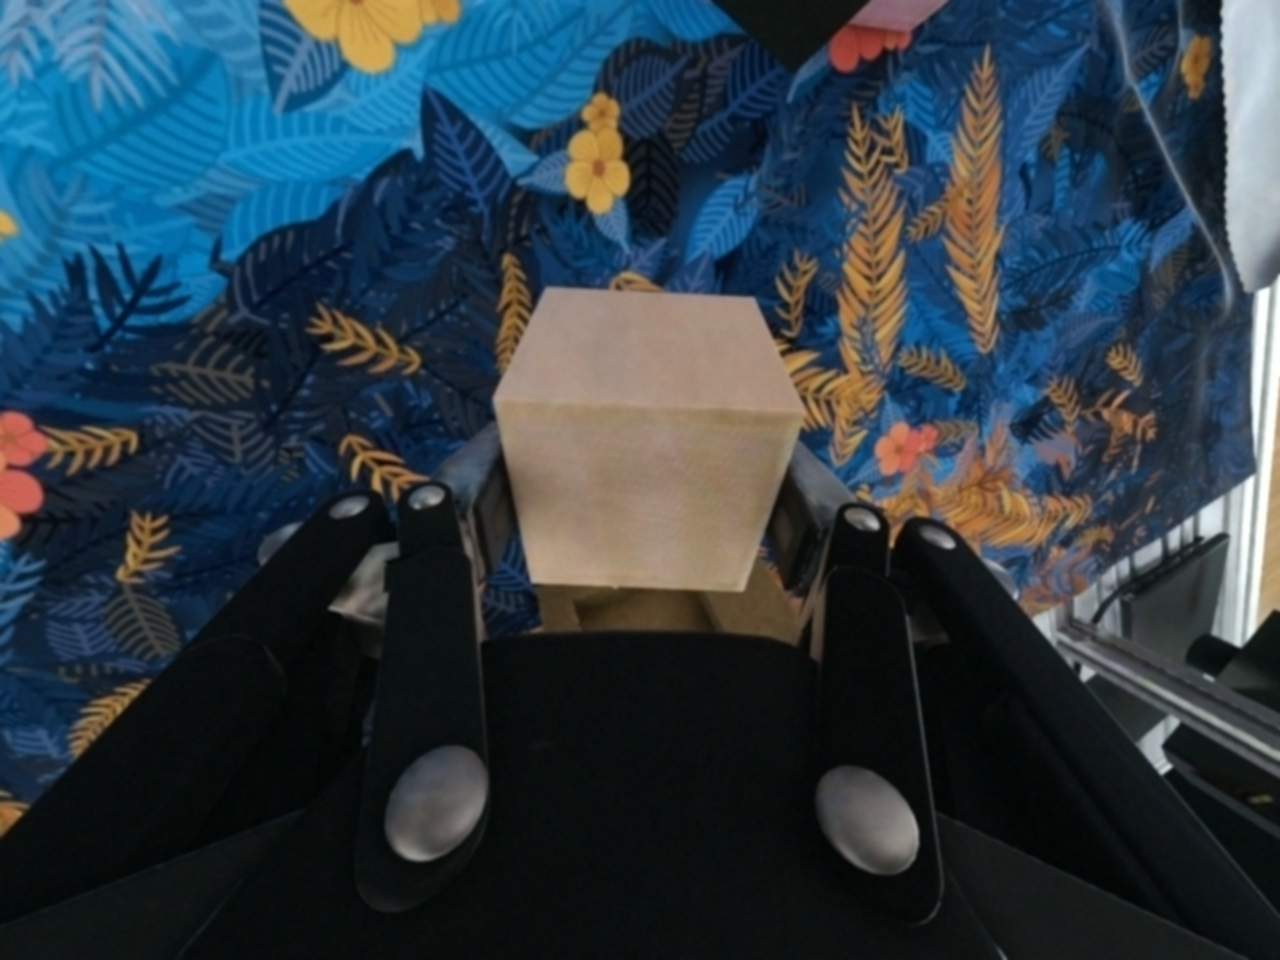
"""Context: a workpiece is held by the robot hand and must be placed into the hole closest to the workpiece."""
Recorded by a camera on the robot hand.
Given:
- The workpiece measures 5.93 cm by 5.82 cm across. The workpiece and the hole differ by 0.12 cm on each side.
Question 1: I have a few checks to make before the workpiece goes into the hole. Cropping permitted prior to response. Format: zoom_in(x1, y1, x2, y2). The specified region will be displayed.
zoom_in(310, 290, 870, 850)
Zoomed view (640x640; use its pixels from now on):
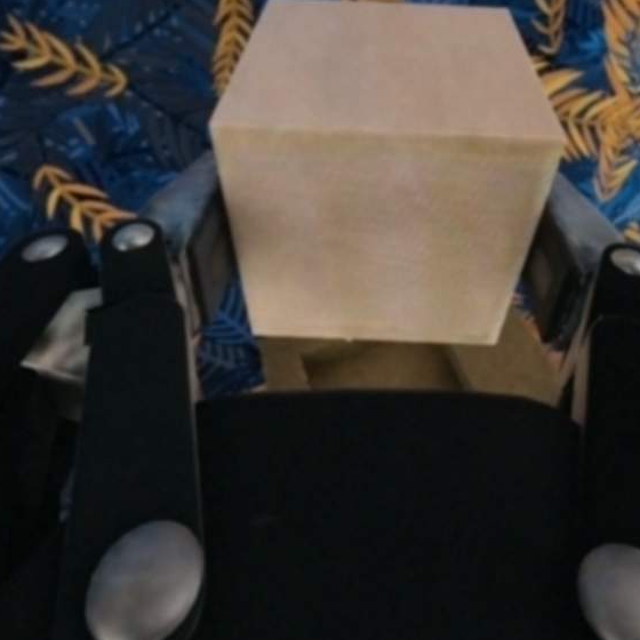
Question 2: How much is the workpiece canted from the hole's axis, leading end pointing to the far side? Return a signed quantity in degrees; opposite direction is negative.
-1
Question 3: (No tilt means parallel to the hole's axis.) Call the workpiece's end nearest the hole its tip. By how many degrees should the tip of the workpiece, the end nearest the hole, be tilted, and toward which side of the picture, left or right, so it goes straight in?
7° to the right
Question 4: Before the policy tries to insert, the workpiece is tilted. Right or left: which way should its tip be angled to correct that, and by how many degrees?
Right, 7 degrees
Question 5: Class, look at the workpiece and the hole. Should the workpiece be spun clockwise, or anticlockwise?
anticlockwise
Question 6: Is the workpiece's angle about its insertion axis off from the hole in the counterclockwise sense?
No.
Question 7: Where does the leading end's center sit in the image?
(376, 253)
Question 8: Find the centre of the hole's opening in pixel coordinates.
(391, 393)
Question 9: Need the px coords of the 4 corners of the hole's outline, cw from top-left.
(299, 355), (433, 311), (499, 438), (336, 502)
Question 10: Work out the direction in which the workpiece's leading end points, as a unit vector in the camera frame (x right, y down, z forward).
[-0.04, 0.74, 0.68]
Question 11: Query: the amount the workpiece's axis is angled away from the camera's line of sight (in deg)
43°
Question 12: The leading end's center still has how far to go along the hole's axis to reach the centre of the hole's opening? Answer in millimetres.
82 mm
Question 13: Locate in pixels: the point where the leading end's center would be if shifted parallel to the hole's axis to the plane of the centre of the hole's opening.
(392, 392)
